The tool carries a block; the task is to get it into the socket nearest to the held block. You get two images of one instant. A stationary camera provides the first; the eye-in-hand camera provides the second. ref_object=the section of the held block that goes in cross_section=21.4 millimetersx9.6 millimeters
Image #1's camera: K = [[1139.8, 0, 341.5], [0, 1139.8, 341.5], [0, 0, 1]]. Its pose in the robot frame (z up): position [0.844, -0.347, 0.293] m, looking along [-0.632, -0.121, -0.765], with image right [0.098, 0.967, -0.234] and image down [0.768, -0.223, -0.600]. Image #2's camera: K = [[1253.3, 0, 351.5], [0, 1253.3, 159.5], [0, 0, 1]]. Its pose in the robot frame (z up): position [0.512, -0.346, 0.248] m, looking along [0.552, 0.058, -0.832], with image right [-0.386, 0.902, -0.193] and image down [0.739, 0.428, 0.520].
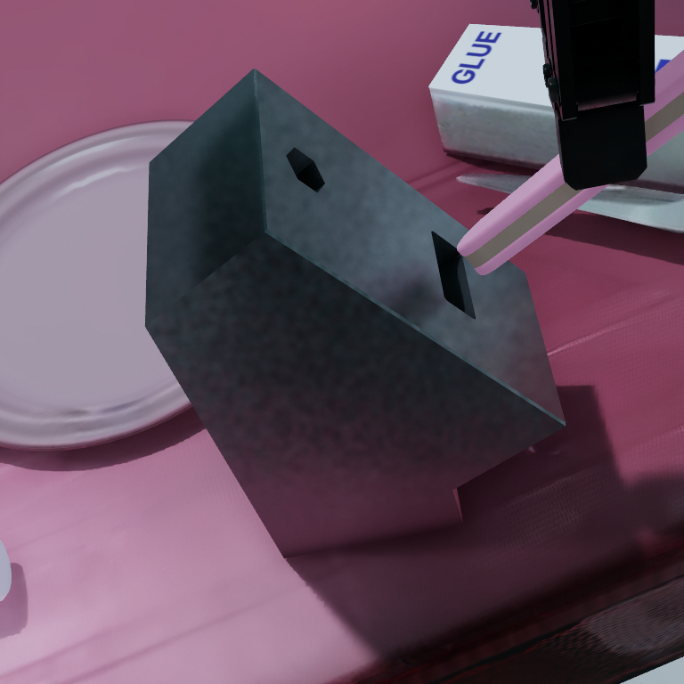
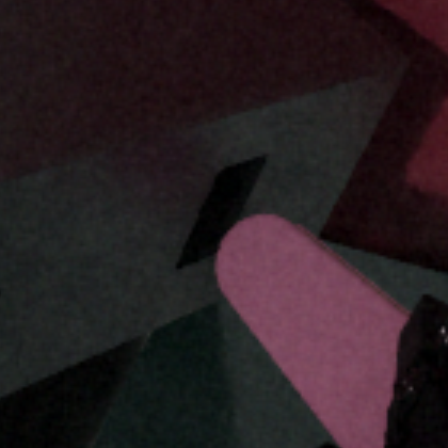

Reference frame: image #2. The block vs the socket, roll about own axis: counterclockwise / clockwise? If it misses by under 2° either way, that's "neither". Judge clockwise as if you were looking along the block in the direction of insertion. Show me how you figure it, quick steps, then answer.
Across its leading end, its midline runs from [222, 254] to [257, 214]
Matched to the socket, that would run from [231, 253] to [249, 214]
So it's rolled about 31° clockwise
Answer: Clockwise
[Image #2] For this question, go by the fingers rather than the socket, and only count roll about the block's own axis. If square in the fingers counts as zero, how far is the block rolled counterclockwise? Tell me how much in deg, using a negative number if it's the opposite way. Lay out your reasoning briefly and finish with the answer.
Across its leading end, its midline runs from [222, 254] to [257, 214]
Square in the fingers, that would run from [227, 254] to [253, 213]
So it's rolled about 19° clockwise
Answer: -19
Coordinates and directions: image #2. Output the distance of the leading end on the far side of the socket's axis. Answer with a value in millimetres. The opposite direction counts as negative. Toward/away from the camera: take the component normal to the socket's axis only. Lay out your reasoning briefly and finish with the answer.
Image #2: leading end at [240, 234], socket at [221, 212]
Image #1: leading end at [468, 259], socket at [453, 274]
Let g be the gap along the axis, d the offset away from image #2's camera, and s the offset to the right in image #2
s ≈ -0.3 mm
In image #2 it looks 5.0 mm out along the axis: 0.91 g + 0.41 d = 5.0
In image #1 it looks -1.0 mm across the axis (down is positive): 1.0 d - 0.02 s = -1.0
Solving: g = 5.9 mm, d = -1.0 mm
Answer: -1.0
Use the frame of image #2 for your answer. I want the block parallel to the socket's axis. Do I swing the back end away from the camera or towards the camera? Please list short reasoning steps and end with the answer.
Leading end at [240, 234]
30 mm back along its center line: [353, 353]
If it were straight, that would be at [358, 353]
The difference has a component of 3.1 px towards the camera
At about 1.64 px/mm, that's 3.1 / 1.64 = 1.9 mm
Its back end leans asin(1.9 / 30) = 4° that way, so its leading end points away from the camera
Answer: Away
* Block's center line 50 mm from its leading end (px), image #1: [626, 134]
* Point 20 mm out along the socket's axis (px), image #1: [515, 232]
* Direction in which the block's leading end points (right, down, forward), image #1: [-0.67, 0.54, 0.51]
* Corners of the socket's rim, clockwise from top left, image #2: [219, 169], [269, 153], [222, 251], [173, 271]
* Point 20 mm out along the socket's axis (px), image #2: [296, 288]
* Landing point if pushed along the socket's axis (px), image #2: [218, 212]
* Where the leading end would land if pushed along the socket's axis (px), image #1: [450, 271]
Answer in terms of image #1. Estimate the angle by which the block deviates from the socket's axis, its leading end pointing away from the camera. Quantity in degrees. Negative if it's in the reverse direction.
1
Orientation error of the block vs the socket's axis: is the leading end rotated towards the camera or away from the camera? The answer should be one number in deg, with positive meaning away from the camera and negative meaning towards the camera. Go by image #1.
1
